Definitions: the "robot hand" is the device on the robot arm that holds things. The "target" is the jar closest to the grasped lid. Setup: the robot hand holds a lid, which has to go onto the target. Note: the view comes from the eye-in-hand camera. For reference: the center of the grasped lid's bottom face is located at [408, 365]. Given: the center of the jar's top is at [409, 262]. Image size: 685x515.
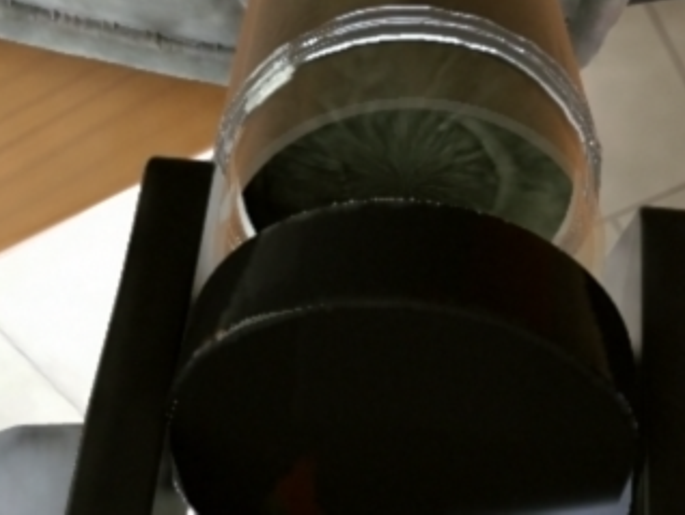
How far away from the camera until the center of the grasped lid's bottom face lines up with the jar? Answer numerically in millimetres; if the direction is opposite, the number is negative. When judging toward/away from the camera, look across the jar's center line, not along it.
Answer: -8.9

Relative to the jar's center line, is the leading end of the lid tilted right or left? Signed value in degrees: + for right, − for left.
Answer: +5

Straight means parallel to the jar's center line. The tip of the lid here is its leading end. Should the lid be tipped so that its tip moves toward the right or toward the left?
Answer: Its tip should move toward the left.

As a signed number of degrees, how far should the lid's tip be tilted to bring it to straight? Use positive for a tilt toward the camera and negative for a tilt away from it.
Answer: -3°

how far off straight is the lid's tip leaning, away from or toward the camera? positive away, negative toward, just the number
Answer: -3°
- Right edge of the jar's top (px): [607, 257]
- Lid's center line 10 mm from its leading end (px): [400, 450]
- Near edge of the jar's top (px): [405, 95]
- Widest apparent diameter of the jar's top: 395 px
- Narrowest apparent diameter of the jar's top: 304 px
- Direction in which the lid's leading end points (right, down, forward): [0.08, -0.52, 0.85]
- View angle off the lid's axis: 50°
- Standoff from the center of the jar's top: 5.2 mm
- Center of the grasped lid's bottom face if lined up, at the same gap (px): [410, 298]
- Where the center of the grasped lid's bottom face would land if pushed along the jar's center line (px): [407, 327]
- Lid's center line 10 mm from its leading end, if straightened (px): [410, 446]
